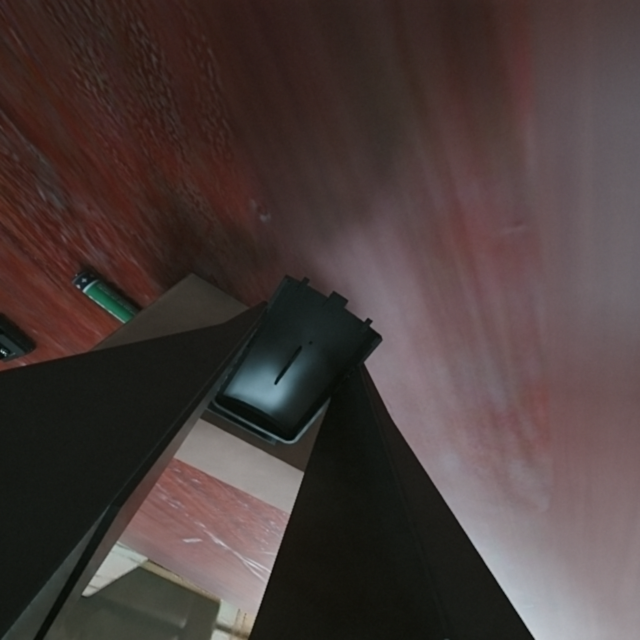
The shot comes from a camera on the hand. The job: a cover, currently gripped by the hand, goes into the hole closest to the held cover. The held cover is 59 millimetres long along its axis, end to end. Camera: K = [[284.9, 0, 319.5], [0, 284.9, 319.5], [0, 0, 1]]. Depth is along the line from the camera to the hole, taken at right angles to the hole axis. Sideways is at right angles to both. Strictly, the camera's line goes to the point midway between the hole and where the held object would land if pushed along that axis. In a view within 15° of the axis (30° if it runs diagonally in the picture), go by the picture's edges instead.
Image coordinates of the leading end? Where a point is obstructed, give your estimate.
[253, 418]
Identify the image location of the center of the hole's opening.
[232, 407]
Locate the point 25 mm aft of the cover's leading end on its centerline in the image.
[285, 373]
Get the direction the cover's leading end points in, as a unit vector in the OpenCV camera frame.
[-0.55, 0.76, 0.35]
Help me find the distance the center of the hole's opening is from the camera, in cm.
12.2 cm
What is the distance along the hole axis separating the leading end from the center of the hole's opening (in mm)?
3.3
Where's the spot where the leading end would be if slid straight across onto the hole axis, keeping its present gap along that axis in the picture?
[235, 403]
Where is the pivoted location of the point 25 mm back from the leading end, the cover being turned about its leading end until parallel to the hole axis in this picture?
[281, 385]
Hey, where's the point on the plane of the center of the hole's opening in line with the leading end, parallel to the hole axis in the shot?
[249, 422]
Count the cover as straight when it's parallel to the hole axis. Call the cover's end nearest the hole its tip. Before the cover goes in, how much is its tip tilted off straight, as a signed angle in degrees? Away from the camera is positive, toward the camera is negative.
-14.1°
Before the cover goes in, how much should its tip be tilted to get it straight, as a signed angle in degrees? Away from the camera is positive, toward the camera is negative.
+14.1°
